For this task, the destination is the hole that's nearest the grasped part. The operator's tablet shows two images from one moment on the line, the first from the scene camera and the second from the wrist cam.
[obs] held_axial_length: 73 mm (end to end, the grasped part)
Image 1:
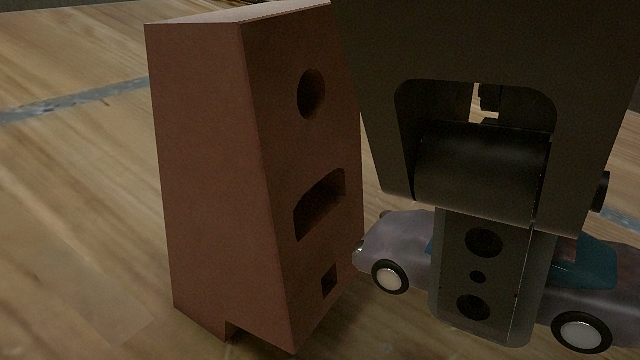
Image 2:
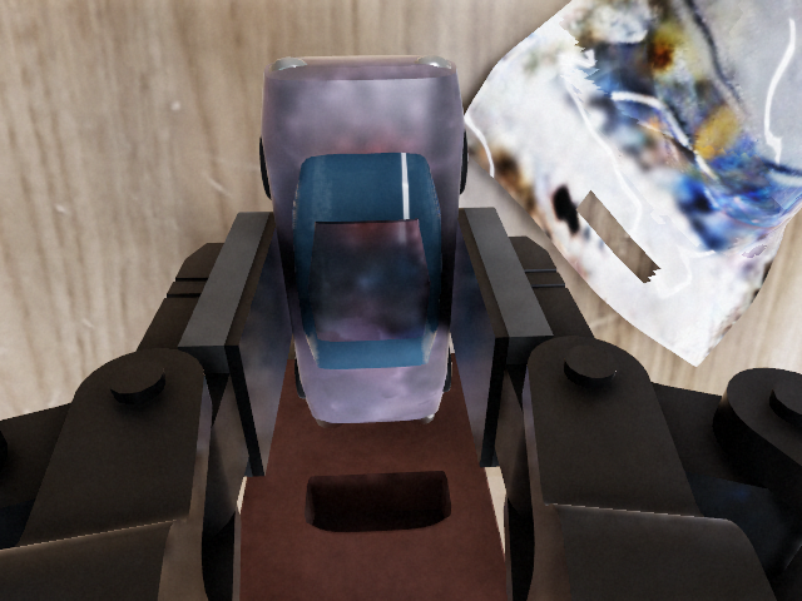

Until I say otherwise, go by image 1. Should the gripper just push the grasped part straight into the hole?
Not yet. Swing the grasped part's tail end 3° toward the bottom of the picture, pivoting on its leading end. Shift the grasped part 7.4 mm toward the top of the picture and 5.6 mm nearer to the camera. Then slide it straight in.
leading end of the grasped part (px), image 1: (365, 235)
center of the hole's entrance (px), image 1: (321, 199)
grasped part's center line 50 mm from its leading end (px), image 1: (549, 278)
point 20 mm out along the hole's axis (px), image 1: (379, 214)
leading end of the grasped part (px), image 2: (375, 417)
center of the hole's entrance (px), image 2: (378, 500)
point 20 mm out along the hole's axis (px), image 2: (376, 436)
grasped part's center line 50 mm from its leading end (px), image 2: (367, 207)
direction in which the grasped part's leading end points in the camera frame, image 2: [0.00, 0.78, 0.63]
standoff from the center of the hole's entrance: 15.2 mm
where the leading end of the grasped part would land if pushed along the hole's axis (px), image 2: (377, 465)
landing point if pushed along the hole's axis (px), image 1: (323, 223)
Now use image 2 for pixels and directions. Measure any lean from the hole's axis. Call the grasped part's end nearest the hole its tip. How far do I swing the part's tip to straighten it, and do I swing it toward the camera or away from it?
4°, toward the camera
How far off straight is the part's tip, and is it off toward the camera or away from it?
4°, away from the camera
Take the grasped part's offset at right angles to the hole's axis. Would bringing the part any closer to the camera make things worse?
No
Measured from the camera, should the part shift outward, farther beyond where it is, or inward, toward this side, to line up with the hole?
Inward
